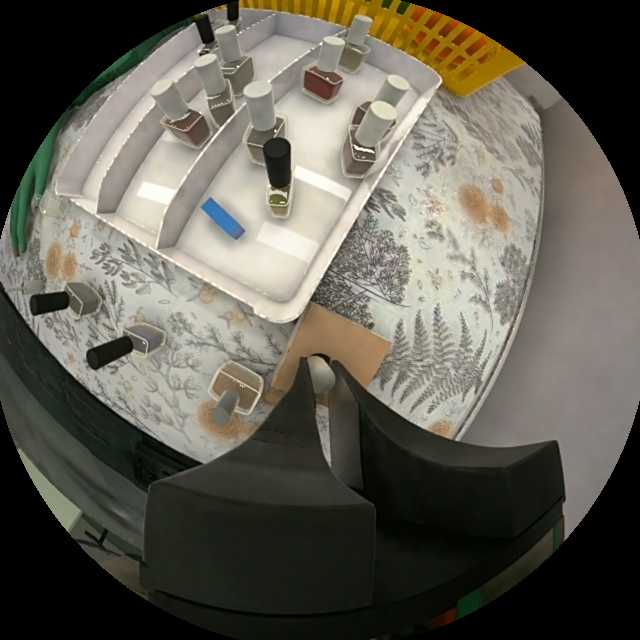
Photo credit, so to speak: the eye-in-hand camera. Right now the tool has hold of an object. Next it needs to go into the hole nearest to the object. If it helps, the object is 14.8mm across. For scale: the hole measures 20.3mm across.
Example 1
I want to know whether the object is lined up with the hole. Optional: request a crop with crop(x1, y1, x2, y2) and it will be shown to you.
crop(250, 310, 350, 410)
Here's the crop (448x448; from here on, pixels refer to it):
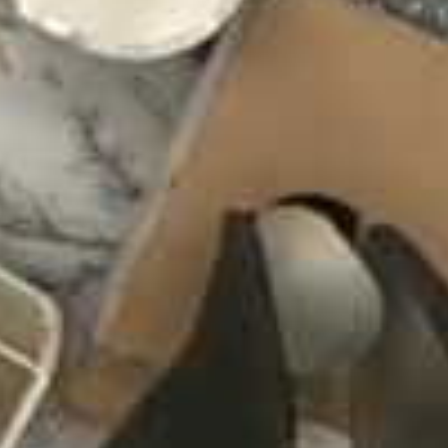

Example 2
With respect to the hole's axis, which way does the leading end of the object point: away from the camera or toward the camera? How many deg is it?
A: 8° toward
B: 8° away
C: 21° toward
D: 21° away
B

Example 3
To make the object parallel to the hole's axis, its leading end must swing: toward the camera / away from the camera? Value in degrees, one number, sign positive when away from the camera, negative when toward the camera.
-8

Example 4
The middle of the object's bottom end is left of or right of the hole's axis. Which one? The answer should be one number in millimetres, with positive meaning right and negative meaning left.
-2.1

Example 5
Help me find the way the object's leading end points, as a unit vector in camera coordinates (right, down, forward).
[-0.13, -0.02, 0.99]

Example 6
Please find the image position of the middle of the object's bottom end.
[289, 258]

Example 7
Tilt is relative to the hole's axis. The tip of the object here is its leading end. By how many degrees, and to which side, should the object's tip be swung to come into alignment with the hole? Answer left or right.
3 degrees, right

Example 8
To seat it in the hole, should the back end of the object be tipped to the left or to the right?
left

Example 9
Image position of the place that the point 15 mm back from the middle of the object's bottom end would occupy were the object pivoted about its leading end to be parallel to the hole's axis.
[301, 303]

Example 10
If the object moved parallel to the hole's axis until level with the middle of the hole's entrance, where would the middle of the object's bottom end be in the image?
[288, 255]

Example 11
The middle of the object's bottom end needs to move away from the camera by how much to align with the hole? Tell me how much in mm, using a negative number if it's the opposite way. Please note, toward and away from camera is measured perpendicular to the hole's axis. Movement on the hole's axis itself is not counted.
1.6

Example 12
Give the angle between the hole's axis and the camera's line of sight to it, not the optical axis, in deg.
23

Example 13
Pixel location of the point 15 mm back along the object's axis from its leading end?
[303, 285]
